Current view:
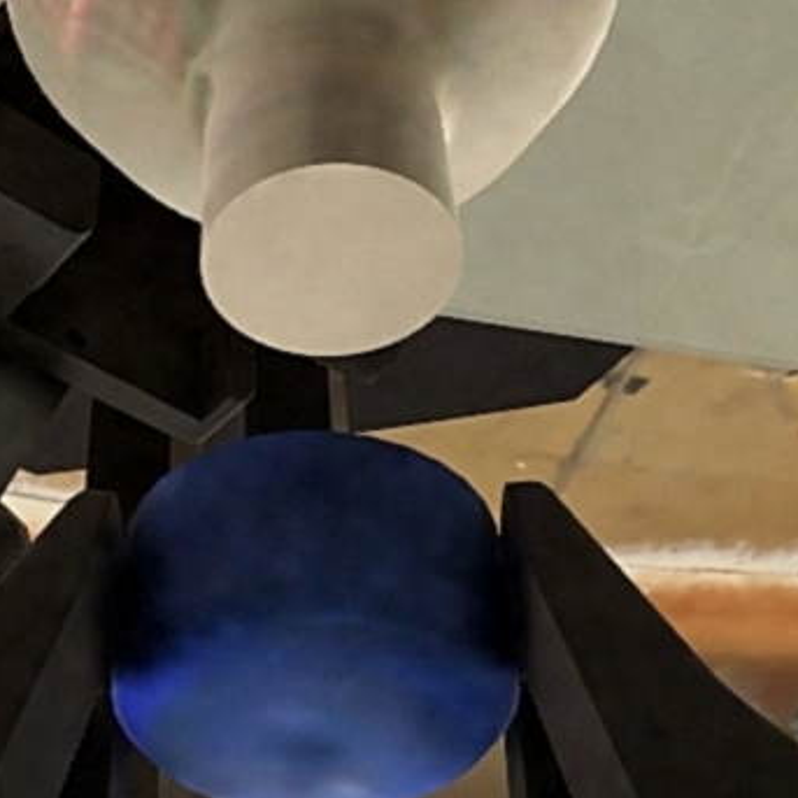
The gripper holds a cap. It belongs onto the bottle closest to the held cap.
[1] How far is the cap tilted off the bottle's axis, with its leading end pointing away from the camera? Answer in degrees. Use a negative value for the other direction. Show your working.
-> If it were straight, the cap would be seen about 55° from end-on
It's seen about 50° from end-on
Its back end leans 55 - 50 = 5° toward the camera, so its leading end points away from the camera
Answer: 5
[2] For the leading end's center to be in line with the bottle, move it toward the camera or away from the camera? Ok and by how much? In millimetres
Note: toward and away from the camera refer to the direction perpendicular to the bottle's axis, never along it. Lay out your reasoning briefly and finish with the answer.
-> Leading end at [312, 561], bottle at [332, 266]
Gap along the axis ≈ 33.3 mm
Pushed straight on, it lands at [299, 259]
Its miss has a component of 7.9 px toward the camera
Scale that way ≈ 7.98 px/mm
Offset = 7.9 / 7.98 = 1.0 mm
Answer: Away, 1.0 mm
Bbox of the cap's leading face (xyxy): [126, 429, 499, 669]
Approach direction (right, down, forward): [-0.08, -0.65, 0.75]
